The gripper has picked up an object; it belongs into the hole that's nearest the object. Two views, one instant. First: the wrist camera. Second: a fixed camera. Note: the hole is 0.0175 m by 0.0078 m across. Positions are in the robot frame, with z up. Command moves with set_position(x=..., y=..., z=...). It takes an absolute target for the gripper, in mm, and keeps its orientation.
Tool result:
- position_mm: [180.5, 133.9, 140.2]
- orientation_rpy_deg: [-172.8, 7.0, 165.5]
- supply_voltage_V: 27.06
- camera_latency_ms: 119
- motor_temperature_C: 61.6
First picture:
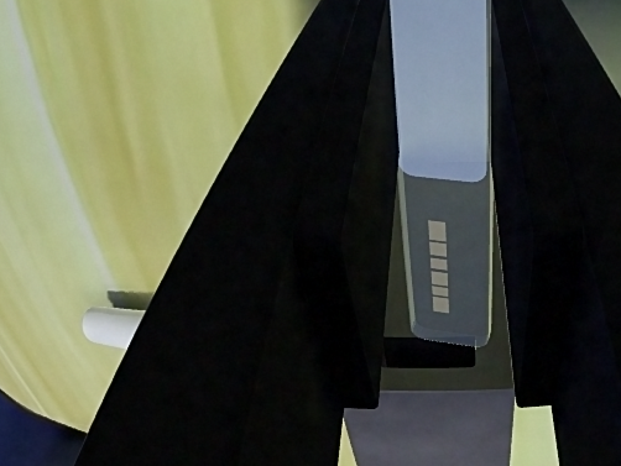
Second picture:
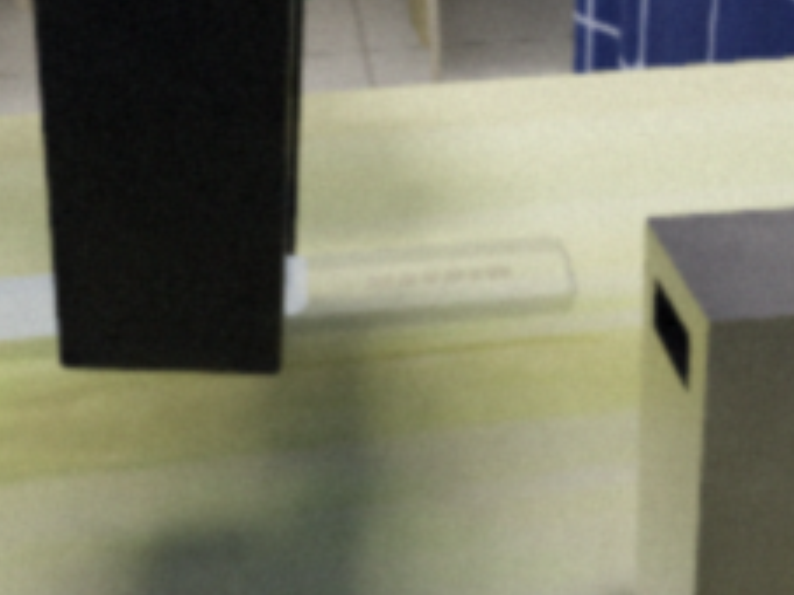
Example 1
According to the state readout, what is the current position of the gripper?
[180.5, 133.9, 140.2]
